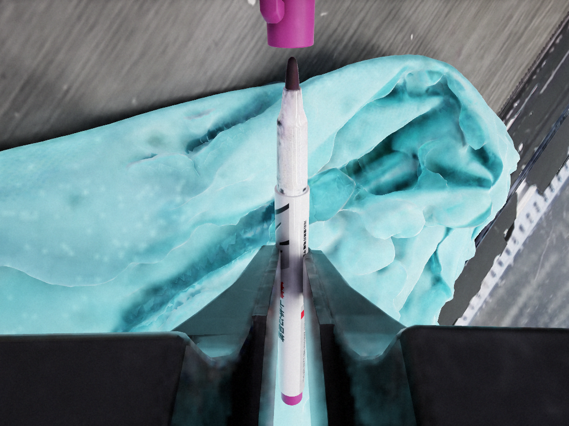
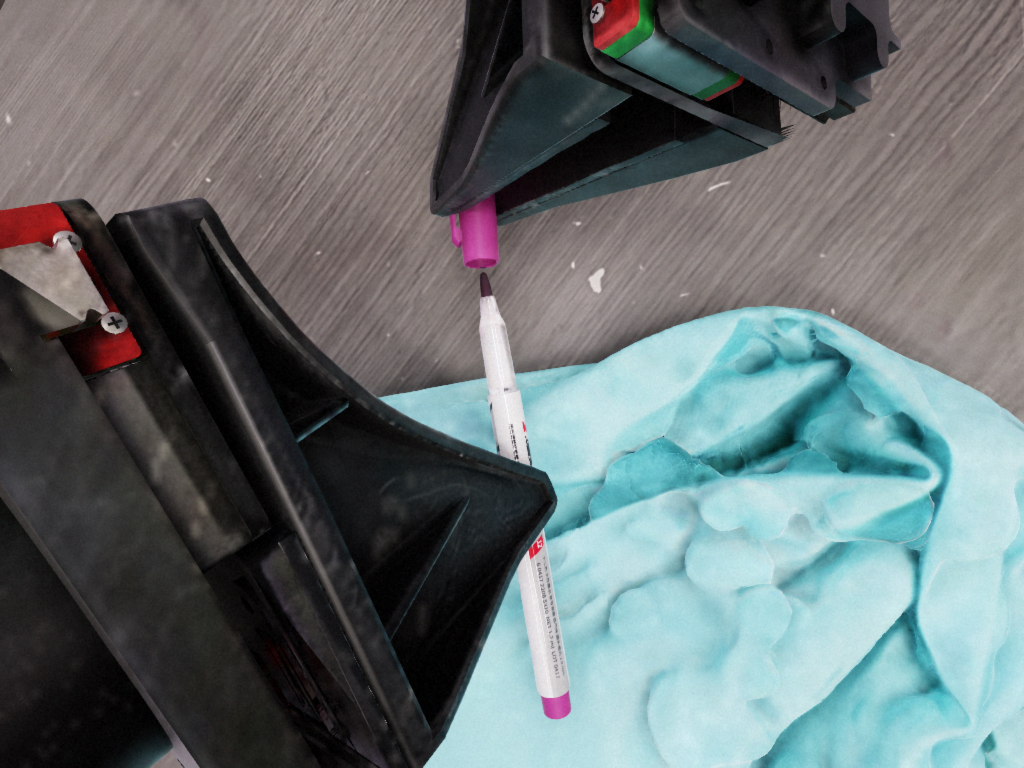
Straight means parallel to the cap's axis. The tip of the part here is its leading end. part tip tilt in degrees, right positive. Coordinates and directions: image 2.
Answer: -5
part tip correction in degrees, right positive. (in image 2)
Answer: 5
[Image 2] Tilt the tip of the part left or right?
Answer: Right
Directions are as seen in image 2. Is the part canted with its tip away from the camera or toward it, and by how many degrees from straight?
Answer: Tip toward the camera, 6°
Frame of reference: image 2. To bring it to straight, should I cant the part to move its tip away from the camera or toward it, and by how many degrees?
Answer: Tip away from the camera, 6°
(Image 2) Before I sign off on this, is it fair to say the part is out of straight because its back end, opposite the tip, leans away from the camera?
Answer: Yes
